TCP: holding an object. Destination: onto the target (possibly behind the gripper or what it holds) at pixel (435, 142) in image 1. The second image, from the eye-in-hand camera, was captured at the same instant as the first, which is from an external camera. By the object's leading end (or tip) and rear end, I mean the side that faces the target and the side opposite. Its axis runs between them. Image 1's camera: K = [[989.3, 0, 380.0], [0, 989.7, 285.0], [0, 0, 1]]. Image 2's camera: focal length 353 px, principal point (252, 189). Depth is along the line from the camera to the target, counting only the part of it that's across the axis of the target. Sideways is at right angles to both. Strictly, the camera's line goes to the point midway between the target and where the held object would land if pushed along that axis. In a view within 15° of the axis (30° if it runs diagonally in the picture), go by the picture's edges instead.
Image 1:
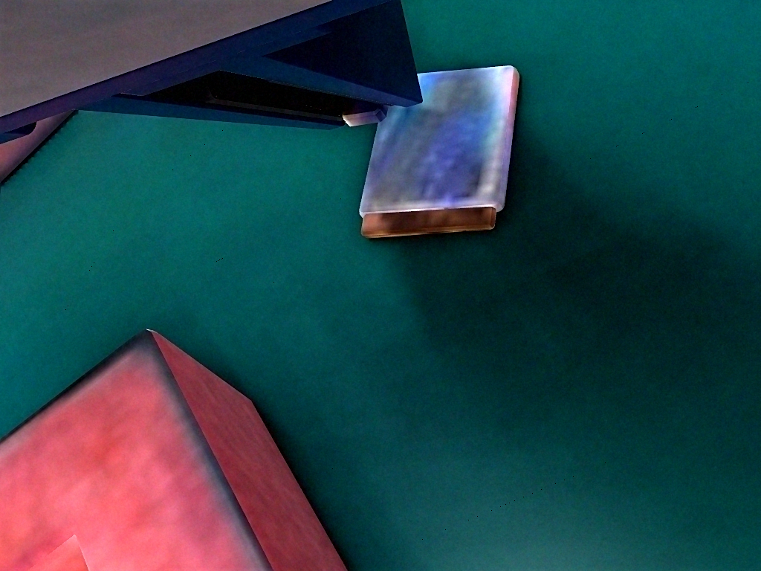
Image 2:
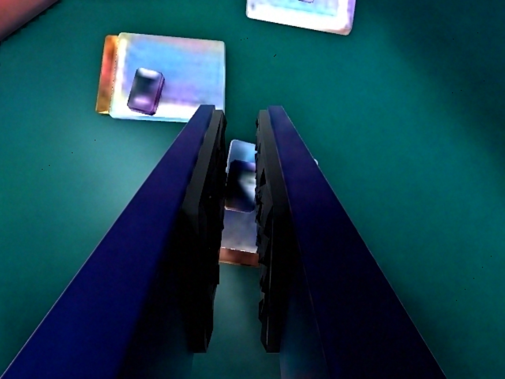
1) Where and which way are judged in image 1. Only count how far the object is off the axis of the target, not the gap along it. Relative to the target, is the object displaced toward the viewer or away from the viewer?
Away from the viewer
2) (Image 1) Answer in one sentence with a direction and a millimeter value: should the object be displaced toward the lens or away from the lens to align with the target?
It should be displaced 7.3 mm toward the lens.
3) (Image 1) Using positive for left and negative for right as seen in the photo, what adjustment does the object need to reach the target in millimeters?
-5.5 mm
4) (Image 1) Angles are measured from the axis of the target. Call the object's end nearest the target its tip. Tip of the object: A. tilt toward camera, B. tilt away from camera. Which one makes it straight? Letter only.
B
